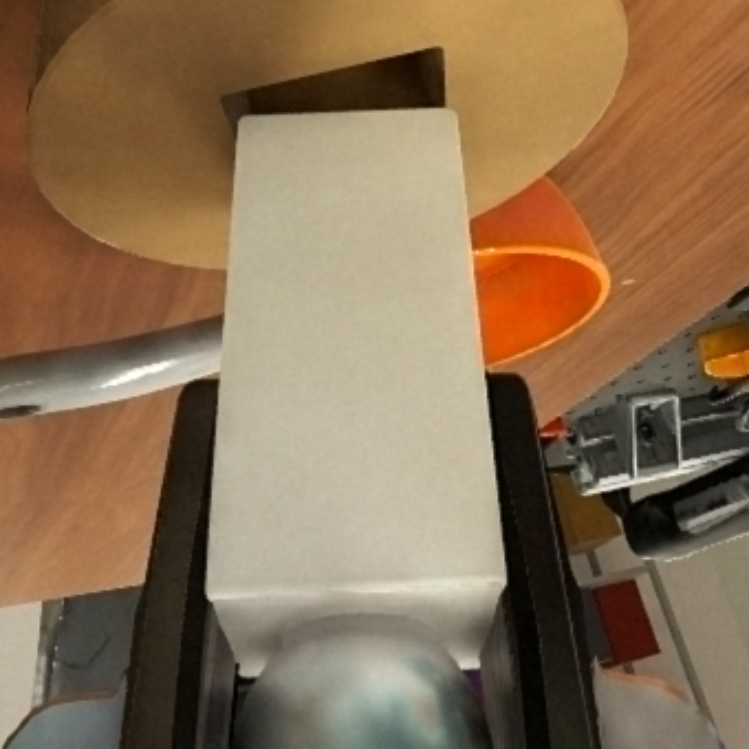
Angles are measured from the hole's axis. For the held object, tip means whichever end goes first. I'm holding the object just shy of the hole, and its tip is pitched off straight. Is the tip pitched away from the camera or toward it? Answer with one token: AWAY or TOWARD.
AWAY
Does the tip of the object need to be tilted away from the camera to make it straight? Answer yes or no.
no
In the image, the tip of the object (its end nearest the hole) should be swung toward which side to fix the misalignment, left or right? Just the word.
left
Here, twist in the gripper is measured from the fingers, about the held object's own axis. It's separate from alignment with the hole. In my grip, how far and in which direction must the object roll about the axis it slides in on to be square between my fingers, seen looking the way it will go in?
2° clockwise
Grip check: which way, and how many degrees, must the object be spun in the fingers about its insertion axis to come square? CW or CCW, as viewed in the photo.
CW 2°
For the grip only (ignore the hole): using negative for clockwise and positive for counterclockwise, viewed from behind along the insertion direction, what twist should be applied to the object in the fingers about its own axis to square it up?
-2°
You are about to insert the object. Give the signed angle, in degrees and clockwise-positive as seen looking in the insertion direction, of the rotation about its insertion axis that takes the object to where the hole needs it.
-5°
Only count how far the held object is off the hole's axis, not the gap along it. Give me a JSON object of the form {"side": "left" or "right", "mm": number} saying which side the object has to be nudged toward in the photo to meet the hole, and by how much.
{"side": "right", "mm": 0.6}
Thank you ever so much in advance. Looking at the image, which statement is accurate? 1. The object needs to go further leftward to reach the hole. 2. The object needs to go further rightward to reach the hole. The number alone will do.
2
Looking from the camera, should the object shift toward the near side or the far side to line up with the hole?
Near side
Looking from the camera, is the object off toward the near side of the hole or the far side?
Far side
